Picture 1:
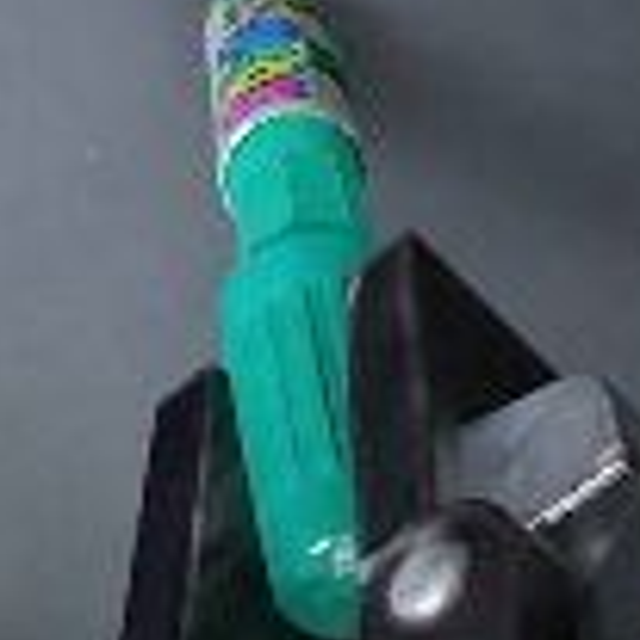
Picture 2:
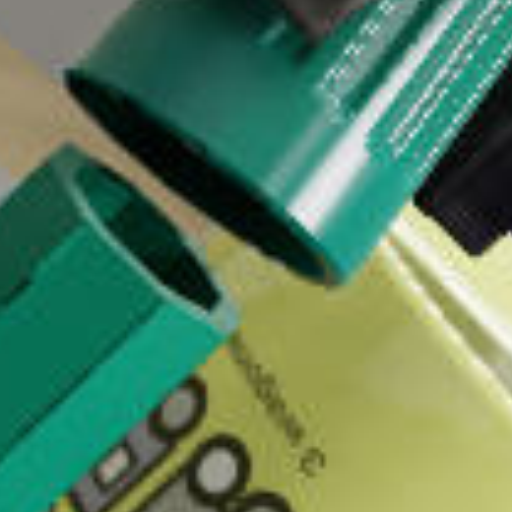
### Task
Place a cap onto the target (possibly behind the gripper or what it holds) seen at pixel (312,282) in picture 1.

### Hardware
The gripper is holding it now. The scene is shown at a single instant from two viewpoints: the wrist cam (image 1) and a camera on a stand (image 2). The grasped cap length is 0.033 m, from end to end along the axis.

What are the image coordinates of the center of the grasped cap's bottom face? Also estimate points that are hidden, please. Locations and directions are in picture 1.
(314, 301)
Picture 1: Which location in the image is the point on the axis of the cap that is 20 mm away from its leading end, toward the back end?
(348, 473)
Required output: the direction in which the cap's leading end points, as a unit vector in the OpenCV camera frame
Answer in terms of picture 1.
[-0.15, -0.53, 0.84]
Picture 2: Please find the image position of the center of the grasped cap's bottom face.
(203, 186)
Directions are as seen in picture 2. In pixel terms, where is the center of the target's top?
(147, 238)
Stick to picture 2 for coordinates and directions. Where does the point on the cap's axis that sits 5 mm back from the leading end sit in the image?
(265, 107)
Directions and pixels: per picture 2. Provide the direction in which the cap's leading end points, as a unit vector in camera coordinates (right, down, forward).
[-0.57, 0.79, -0.23]
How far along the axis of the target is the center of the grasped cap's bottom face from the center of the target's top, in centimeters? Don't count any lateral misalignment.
0.4 cm
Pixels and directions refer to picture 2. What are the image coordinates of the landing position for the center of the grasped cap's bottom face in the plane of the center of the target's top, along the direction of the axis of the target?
(149, 237)
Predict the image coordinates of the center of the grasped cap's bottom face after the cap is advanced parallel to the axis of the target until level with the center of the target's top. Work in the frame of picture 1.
(311, 286)
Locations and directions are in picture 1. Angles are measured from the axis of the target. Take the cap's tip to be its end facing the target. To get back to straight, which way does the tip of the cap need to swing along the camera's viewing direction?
Away from the camera
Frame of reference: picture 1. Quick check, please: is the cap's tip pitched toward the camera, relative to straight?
Yes
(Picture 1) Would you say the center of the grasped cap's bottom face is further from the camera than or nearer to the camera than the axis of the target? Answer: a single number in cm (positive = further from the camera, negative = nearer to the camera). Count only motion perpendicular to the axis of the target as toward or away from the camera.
0.0
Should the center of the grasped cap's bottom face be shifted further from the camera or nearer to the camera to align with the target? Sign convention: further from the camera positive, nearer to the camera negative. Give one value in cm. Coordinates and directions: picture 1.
0.0
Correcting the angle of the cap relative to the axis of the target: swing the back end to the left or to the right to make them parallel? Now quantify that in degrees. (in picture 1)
left, 1°
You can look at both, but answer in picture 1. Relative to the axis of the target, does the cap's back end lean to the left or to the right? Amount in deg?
right, 1°
